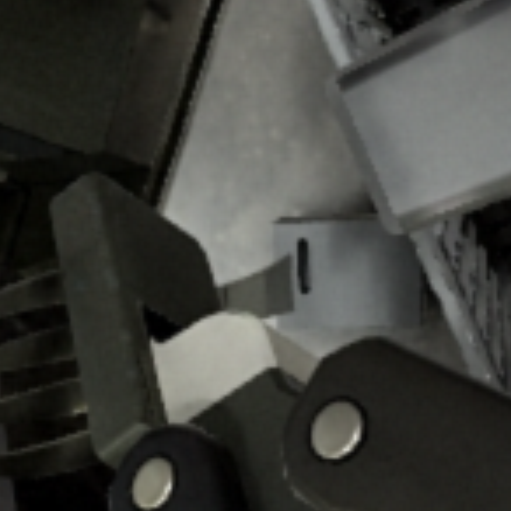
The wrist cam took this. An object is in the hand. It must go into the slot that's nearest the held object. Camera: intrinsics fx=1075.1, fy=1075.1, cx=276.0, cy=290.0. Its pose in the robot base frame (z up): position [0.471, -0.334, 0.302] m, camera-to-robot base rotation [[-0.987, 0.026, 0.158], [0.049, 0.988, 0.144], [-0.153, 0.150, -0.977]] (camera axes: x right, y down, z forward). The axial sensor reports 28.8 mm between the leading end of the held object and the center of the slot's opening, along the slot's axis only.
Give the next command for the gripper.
Swing the object's back end 5° toward the bottom of the picture, pivoting on its leading end. Then push it straight in.
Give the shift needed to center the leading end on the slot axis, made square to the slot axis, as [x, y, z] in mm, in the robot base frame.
[0.4, -0.5, 0.0]
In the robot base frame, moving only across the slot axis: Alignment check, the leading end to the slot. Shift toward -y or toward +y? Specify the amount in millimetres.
-y, 0.5 mm
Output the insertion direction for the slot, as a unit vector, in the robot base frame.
[0.00, 0.00, -1.00]
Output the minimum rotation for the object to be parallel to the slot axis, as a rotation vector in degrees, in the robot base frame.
[-5, -1, 0]
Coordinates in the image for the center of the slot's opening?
[303, 266]
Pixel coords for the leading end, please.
[289, 283]
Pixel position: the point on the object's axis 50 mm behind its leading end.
[247, 296]
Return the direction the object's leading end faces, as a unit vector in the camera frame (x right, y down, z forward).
[0.18, -0.06, 0.98]
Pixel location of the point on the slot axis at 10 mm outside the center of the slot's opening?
[298, 271]
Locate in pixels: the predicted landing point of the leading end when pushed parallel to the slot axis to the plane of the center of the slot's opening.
[305, 267]
